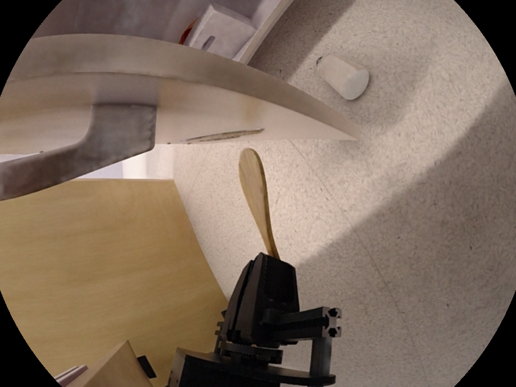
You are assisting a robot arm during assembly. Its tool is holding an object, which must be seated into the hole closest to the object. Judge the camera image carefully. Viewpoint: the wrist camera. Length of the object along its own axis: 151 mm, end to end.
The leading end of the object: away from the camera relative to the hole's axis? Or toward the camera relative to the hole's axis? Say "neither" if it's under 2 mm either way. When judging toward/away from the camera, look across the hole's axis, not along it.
away
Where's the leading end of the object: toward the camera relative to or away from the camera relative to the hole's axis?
away
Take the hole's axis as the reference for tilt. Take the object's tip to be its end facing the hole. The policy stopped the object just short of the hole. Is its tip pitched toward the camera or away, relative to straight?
Its tip is pitched away from the camera.
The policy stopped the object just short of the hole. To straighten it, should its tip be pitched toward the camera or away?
Its tip should be pitched toward the camera.
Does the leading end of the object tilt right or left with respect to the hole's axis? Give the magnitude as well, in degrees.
right, 1 degree
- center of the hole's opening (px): x=206, y=45
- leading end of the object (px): x=244, y=151
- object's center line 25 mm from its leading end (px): x=250, y=173
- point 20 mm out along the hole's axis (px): x=208, y=54
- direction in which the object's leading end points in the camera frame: [-0.25, -0.82, 0.51]
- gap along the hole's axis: 147.8 mm
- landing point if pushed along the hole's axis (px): x=212, y=53
